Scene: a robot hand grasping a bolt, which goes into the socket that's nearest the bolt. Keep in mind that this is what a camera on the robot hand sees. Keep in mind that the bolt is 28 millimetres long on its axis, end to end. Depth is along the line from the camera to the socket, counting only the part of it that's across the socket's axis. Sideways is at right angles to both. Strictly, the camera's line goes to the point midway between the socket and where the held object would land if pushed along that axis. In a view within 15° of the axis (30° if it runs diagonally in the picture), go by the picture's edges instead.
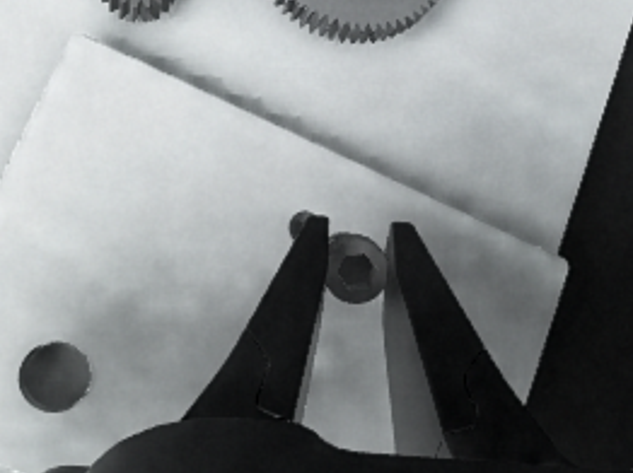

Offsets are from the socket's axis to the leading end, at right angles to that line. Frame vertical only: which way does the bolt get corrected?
Toward the top
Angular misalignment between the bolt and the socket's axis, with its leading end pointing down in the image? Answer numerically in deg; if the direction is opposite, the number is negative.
-9.2
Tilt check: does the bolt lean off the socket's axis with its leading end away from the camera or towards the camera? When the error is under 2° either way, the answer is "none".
Away
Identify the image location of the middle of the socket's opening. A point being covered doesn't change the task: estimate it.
(306, 227)
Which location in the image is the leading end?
(342, 248)
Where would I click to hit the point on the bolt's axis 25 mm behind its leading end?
(355, 269)
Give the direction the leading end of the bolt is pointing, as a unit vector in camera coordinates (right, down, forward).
[-0.02, -0.15, 0.99]
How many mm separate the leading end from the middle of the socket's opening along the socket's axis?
30.4 mm
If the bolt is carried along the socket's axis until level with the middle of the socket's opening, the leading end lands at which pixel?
(308, 263)
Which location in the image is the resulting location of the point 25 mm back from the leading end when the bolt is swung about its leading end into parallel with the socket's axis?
(379, 232)
